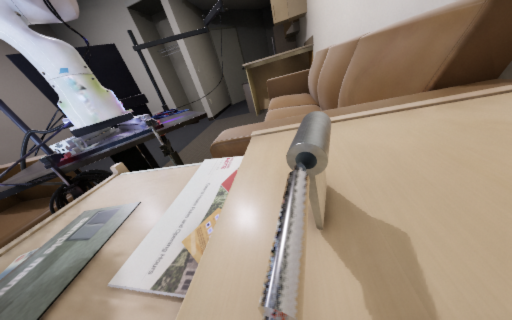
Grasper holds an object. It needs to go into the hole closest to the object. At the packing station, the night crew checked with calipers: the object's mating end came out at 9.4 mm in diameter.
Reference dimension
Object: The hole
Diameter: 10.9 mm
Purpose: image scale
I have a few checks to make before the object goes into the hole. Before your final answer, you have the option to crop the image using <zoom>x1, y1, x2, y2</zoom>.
<zoom>240, 120, 340, 220</zoom>
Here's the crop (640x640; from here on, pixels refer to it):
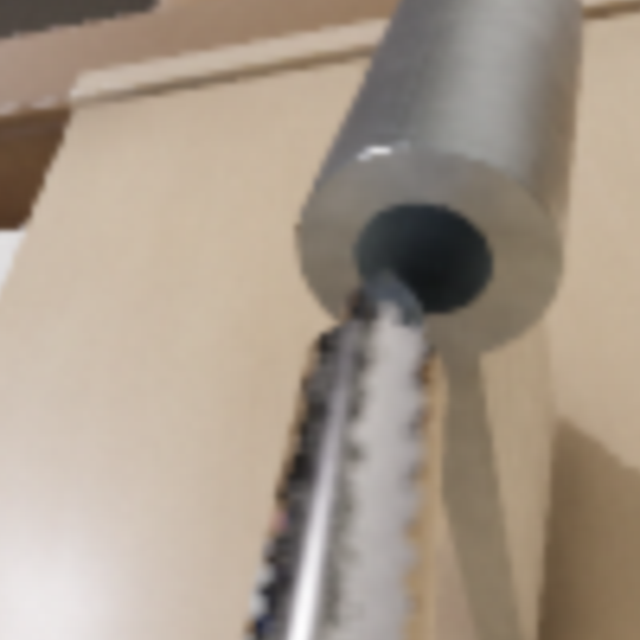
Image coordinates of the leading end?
(386, 277)
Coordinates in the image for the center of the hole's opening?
(421, 260)
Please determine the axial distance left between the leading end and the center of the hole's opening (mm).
4.9 mm
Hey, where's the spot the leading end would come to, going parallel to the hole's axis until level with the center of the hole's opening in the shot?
(397, 242)
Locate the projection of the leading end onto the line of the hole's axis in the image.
(411, 295)
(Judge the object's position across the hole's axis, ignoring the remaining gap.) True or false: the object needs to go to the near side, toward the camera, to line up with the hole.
False
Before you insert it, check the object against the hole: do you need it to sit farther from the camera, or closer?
Farther
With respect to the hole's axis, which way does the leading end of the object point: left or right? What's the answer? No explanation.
Left
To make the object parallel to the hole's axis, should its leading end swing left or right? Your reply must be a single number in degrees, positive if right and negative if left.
+5
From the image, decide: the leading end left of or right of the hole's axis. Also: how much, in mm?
Left, 2.2 mm
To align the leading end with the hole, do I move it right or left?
Right
